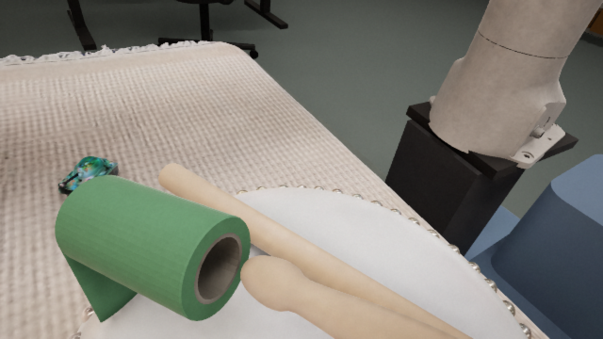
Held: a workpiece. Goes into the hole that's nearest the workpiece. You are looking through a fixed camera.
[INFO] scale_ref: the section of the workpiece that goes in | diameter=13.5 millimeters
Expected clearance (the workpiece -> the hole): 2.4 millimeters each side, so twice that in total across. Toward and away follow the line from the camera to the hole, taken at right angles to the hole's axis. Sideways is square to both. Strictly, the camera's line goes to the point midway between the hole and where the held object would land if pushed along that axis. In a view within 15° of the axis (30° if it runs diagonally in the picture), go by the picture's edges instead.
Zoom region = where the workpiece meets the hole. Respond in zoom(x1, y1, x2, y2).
zoom(140, 49, 430, 339)
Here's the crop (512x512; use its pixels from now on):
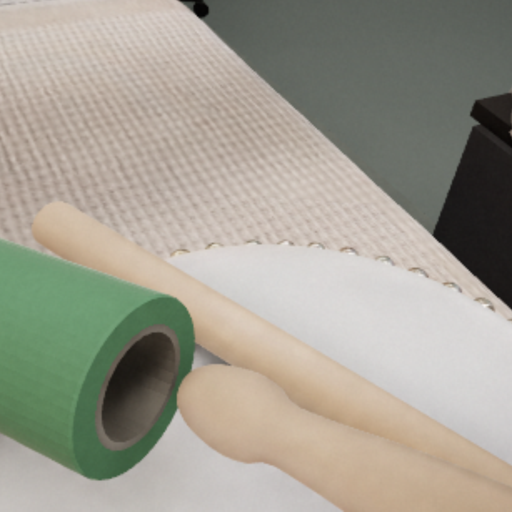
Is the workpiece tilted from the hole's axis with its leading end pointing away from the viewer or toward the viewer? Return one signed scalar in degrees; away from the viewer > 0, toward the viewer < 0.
-9
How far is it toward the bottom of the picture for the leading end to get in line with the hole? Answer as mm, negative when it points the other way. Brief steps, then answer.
Leading end at (183, 384), hole at (141, 386)
Gap along the axis ≈ 6.0 mm
Pushed straight in, it lands at (153, 372)
Its miss has a component of 17.5 px toward the top of the picture
Scale that way ≈ 6.41 px/mm
Offset = 17.5 / 6.41 = 2.7 mm
Final answer: 2.7
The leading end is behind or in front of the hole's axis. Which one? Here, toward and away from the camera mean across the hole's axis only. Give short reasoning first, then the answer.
Leading end at (183, 384), hole at (141, 386)
Gap along the axis ≈ 6.0 mm
Pushed straight in, it lands at (153, 372)
Its miss has a component of 5.4 px away from the viewer
Scale that way ≈ 3.13 px/mm
Offset = 5.4 / 3.13 = 1.7 mm
Final answer: behind
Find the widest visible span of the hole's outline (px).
119 px
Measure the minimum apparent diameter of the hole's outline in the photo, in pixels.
59 px
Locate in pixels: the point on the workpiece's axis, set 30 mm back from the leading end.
(354, 470)
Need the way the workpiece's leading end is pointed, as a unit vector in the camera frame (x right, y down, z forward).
[-0.89, -0.35, 0.29]
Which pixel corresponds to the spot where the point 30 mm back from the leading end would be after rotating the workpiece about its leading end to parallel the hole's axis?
(356, 454)
